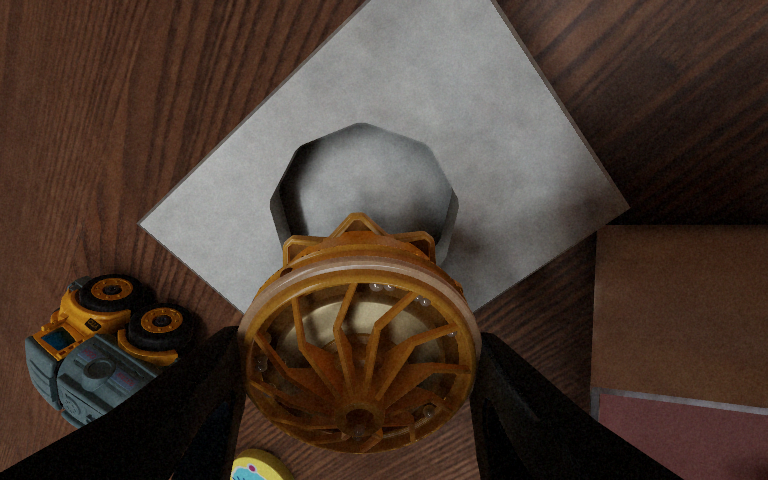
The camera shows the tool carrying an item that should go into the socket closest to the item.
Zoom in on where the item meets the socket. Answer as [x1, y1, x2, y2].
[60, 10, 530, 480]
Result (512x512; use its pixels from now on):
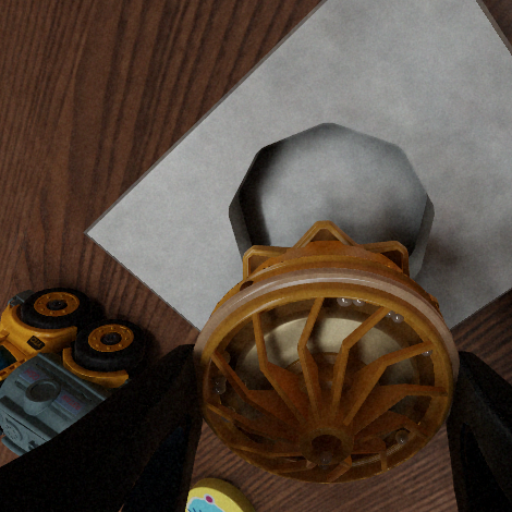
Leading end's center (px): (328, 320)
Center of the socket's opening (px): (331, 227)
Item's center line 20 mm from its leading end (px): (326, 379)
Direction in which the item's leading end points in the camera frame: [-0.02, -0.45, 0.89]
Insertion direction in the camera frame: [-0.01, -0.41, 0.91]

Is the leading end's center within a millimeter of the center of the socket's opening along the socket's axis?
No
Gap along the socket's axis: 17.3 mm
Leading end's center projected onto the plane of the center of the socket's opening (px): (330, 284)

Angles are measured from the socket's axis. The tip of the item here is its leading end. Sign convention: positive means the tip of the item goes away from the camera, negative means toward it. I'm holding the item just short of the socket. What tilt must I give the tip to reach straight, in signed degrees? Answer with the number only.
2.6

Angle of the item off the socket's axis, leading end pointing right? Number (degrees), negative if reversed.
-0.8

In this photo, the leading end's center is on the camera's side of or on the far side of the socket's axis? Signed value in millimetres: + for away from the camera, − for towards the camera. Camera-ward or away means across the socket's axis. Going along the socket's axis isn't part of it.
16.3

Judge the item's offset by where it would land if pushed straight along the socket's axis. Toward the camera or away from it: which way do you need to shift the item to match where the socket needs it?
Toward
